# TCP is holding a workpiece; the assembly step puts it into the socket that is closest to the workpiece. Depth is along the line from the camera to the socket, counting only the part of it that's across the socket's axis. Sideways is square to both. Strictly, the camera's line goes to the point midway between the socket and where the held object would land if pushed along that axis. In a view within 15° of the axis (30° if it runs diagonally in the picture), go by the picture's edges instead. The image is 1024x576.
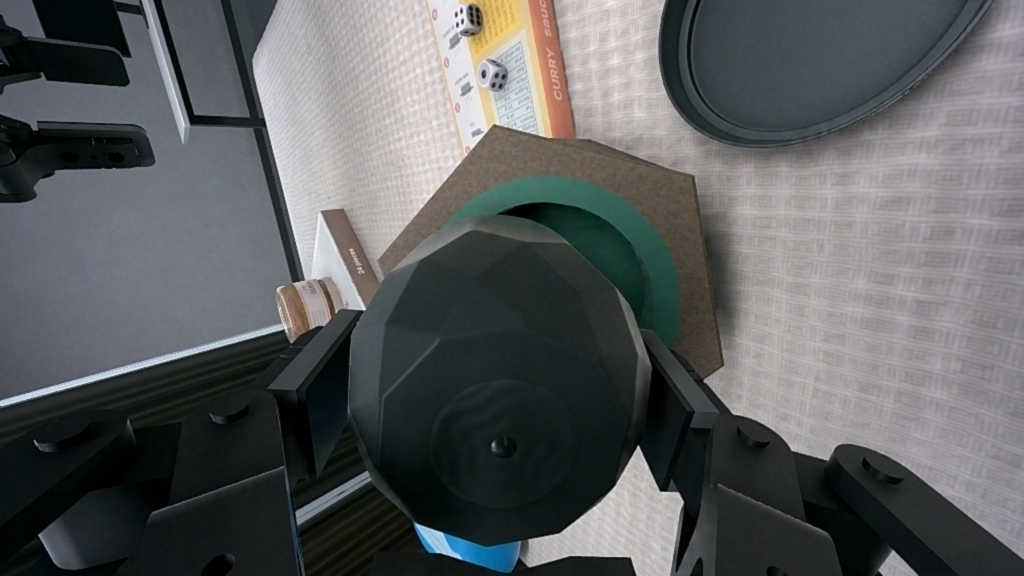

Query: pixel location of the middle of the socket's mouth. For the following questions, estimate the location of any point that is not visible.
(542, 310)
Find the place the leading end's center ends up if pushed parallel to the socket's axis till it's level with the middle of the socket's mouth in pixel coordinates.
(502, 312)
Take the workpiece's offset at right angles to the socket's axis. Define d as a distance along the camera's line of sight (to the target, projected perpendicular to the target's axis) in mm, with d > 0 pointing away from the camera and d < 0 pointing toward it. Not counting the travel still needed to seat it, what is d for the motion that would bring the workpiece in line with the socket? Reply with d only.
-7.1
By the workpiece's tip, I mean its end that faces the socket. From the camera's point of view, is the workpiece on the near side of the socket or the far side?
The far side.
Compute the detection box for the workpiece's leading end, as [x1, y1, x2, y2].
[388, 214, 600, 415]
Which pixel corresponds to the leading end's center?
(496, 321)
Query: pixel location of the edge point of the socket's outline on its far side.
(502, 394)
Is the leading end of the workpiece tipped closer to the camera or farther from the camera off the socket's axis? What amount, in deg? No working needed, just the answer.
6 degrees farther
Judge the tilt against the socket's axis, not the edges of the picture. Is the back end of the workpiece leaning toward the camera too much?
Yes
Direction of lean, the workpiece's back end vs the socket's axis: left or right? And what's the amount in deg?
12 degrees right
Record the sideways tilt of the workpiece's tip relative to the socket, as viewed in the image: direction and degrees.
Left, 12°
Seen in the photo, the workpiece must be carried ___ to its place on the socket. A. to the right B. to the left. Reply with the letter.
A
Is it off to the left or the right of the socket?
left
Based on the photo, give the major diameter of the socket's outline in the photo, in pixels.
214
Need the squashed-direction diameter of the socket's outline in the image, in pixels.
201
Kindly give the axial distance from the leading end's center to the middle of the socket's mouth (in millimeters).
11.0
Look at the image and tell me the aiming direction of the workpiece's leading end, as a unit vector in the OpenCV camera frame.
[-0.06, -0.25, 0.97]
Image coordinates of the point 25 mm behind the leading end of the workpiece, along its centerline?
(498, 351)
